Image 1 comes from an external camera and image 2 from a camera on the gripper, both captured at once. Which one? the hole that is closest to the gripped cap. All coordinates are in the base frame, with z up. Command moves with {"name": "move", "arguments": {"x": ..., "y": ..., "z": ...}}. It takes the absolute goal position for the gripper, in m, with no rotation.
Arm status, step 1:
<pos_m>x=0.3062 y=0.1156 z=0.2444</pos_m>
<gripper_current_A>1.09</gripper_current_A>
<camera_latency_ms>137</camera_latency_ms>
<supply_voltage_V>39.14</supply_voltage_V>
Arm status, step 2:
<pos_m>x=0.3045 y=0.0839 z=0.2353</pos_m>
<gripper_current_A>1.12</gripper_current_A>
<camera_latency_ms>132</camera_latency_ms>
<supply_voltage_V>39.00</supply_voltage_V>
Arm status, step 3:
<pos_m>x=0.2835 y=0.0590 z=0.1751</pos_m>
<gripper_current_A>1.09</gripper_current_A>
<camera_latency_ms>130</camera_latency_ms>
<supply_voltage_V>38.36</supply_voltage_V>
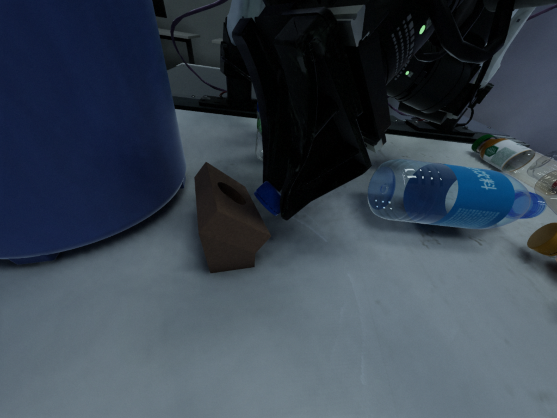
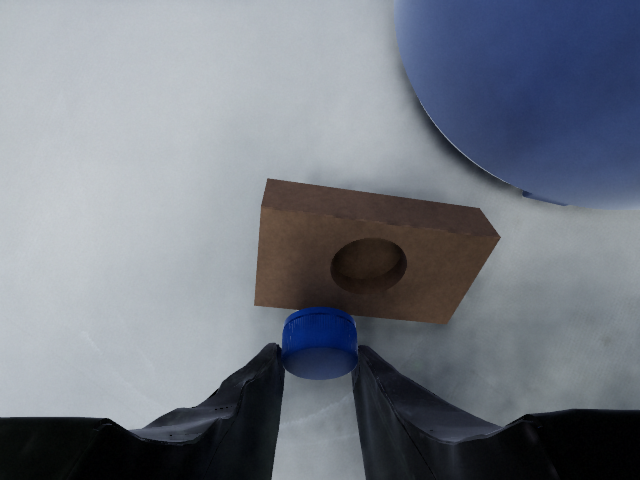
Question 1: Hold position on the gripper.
{"name": "move", "arguments": {"x": 0.2835, "y": 0.0590, "z": 0.1751}}
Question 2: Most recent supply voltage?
38.36 V
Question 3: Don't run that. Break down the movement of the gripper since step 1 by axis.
x=-0.0227 y=-0.0566 z=-0.0693
